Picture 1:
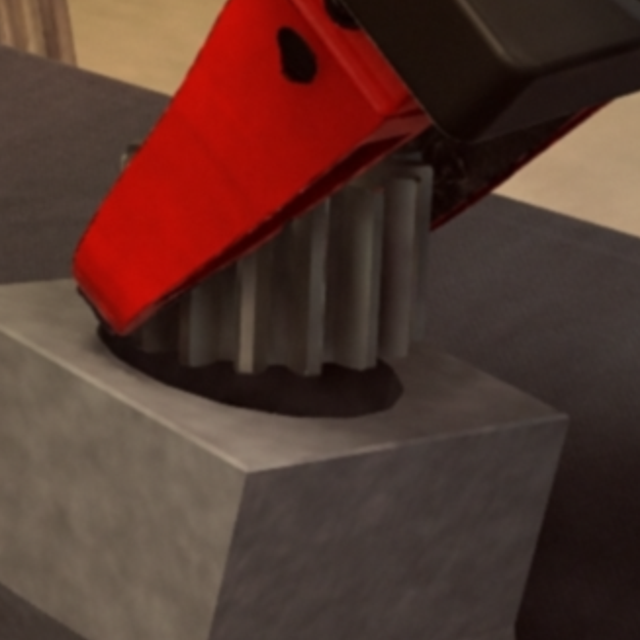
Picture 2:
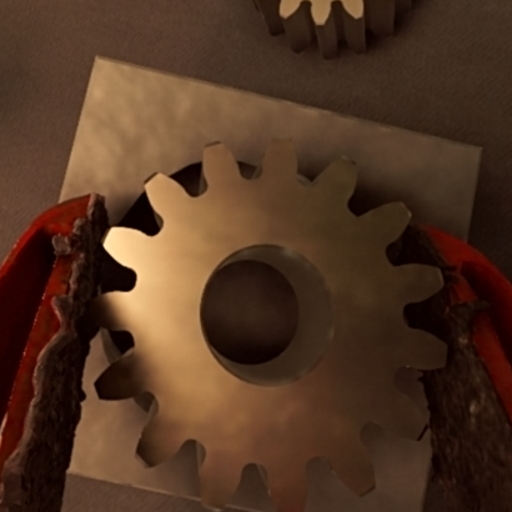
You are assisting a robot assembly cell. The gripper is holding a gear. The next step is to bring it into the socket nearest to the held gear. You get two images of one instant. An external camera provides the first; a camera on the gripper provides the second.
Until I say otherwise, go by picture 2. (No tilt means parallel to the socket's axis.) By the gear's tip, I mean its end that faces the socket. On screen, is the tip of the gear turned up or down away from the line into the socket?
down

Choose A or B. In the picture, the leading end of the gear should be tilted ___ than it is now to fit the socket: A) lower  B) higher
B

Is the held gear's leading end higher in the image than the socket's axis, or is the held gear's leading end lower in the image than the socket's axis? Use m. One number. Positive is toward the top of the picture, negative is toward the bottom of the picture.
-0.0015

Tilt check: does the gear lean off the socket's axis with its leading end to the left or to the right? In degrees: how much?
Right, 4°

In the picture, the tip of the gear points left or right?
right
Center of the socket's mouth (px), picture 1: x=251, y=356
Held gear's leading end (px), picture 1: x=271, y=330
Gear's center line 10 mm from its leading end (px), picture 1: x=274, y=261
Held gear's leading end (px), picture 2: x=248, y=311
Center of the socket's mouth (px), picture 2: x=235, y=296
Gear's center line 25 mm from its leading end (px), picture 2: x=267, y=313
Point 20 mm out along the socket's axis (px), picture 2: x=258, y=322
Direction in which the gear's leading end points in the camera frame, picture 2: [-0.01, 0.30, 0.96]
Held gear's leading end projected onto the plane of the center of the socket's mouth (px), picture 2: x=244, y=306
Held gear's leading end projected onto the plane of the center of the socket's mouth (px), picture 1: x=264, y=358
